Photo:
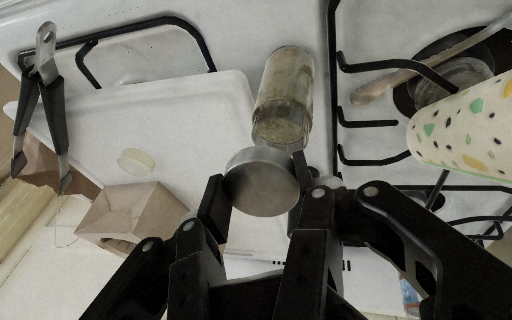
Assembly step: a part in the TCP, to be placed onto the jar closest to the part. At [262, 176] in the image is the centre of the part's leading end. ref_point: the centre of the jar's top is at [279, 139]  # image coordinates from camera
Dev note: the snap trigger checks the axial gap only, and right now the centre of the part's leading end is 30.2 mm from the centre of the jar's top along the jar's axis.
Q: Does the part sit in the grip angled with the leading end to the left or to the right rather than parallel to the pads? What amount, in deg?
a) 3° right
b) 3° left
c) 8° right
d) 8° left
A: c
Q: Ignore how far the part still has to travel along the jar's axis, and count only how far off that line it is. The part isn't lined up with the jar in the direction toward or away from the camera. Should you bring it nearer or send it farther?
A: Nearer
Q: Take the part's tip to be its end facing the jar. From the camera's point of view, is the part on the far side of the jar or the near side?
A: The far side
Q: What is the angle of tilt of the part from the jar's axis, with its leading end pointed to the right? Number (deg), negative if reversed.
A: -1
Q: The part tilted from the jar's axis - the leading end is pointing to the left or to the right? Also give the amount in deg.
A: 1° left
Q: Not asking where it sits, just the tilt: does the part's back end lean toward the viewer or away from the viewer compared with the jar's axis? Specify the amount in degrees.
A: 14° toward
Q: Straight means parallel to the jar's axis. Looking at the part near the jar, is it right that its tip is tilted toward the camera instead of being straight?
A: No
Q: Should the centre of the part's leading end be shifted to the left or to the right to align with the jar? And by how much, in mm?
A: 6.6 mm right
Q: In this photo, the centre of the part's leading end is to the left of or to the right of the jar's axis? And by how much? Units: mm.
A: 6.6 mm left
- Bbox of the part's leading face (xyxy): [226, 144, 300, 202]
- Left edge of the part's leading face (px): [225, 170]
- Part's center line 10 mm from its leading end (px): [260, 187]
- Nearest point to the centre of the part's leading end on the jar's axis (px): [274, 175]
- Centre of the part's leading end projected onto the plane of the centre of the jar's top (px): [269, 140]
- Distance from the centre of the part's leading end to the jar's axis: 7.2 mm
